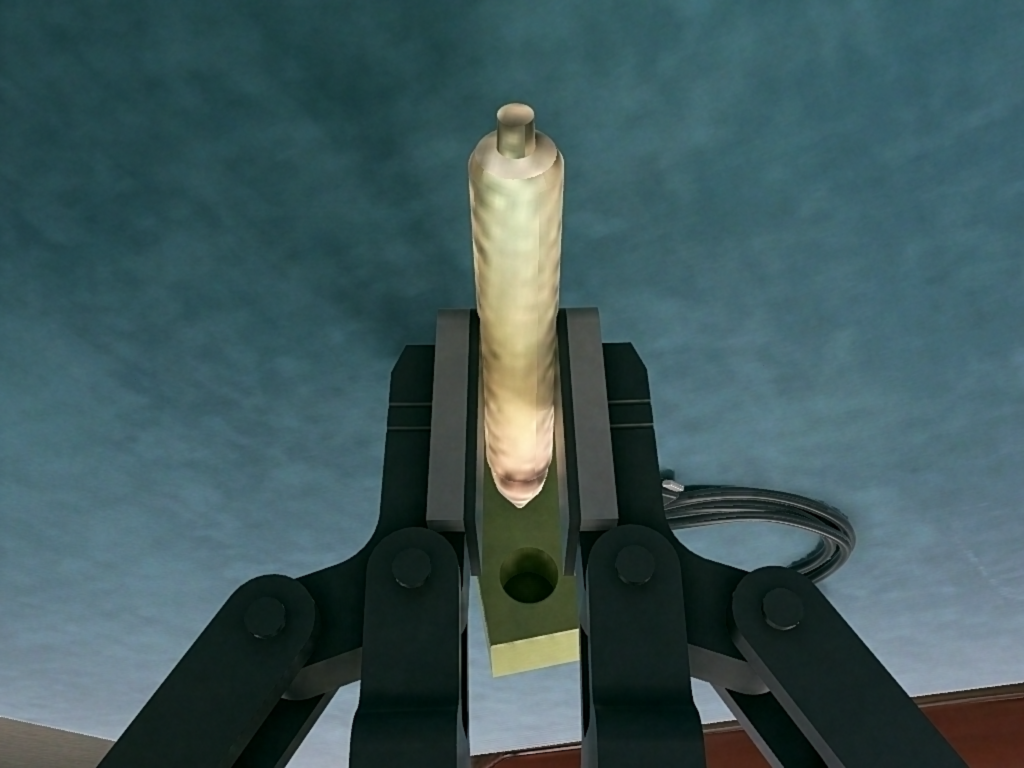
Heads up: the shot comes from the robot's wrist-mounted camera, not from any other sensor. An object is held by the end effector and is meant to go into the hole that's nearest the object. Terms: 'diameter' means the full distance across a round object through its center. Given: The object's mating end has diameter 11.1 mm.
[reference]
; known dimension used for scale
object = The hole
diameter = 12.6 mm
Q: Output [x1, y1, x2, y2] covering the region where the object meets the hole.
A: [340, 350, 660, 670]
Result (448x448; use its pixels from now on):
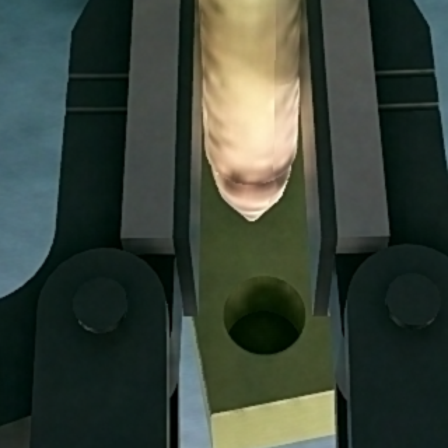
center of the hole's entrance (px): (264, 314)
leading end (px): (251, 216)
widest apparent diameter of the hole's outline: 82 px
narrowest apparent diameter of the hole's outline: 78 px
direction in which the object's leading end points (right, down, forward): [0.01, 0.60, 0.80]
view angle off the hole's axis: 20.5°
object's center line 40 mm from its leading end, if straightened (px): (252, 78)
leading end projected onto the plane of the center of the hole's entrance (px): (251, 253)
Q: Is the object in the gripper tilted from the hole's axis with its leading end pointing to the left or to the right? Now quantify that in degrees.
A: right, 0.6°
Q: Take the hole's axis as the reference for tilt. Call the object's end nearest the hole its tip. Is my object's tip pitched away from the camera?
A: No.
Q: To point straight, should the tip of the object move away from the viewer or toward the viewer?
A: away
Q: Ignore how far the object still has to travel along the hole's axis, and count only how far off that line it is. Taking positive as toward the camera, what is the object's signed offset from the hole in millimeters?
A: -10 mm
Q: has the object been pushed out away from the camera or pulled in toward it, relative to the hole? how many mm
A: pushed out away from the camera, 10 mm
